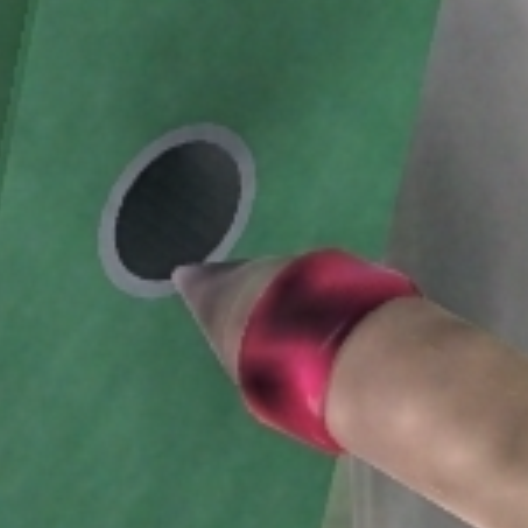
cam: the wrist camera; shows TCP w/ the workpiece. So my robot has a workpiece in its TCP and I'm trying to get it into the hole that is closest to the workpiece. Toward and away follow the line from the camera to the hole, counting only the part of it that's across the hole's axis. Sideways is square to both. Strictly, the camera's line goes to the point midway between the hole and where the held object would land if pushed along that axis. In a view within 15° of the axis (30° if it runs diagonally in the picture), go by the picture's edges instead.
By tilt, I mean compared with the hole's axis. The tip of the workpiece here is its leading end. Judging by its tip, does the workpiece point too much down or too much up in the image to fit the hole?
down
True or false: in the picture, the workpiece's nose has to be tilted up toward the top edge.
True
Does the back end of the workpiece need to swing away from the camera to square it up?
No
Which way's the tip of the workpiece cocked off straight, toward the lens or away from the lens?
Toward
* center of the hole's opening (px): (178, 211)
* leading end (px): (176, 272)
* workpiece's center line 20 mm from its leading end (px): (390, 389)
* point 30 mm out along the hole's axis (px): (464, 410)
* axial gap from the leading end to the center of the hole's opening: 3.0 mm
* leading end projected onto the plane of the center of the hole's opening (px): (151, 253)
